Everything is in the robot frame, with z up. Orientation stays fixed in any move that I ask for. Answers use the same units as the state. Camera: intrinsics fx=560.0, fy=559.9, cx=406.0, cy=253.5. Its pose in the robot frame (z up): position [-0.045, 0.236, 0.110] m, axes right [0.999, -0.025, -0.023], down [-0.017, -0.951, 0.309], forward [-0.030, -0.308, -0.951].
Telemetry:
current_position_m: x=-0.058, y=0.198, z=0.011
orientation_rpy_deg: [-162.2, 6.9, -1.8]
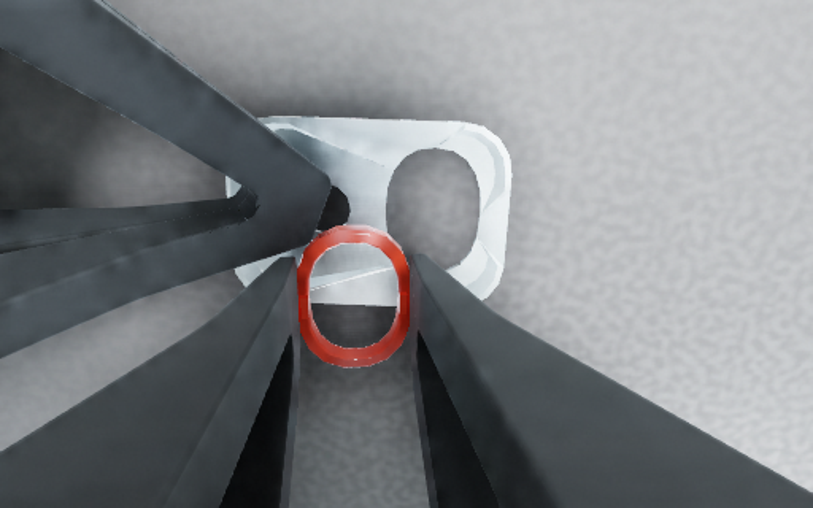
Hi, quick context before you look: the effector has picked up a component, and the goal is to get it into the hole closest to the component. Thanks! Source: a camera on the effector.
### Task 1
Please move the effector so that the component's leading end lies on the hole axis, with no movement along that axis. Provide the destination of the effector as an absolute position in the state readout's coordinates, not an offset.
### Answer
x=-0.055, y=0.212, z=0.011

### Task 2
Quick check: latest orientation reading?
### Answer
[-162.2, 6.9, -1.8]
